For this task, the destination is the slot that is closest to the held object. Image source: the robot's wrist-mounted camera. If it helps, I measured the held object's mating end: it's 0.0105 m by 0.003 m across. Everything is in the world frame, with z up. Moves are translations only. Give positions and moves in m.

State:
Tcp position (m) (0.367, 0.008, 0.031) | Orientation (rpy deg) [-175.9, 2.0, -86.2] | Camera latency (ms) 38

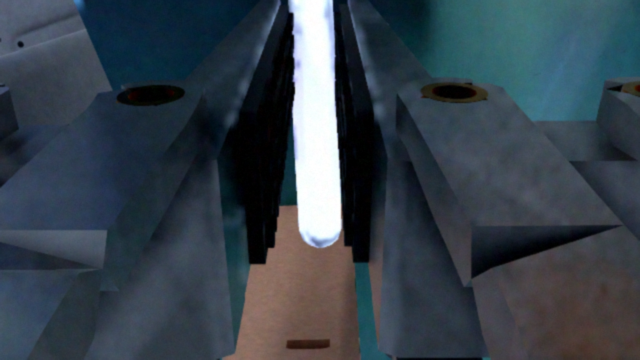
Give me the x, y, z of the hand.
(0.367, 0.008, 0.031)
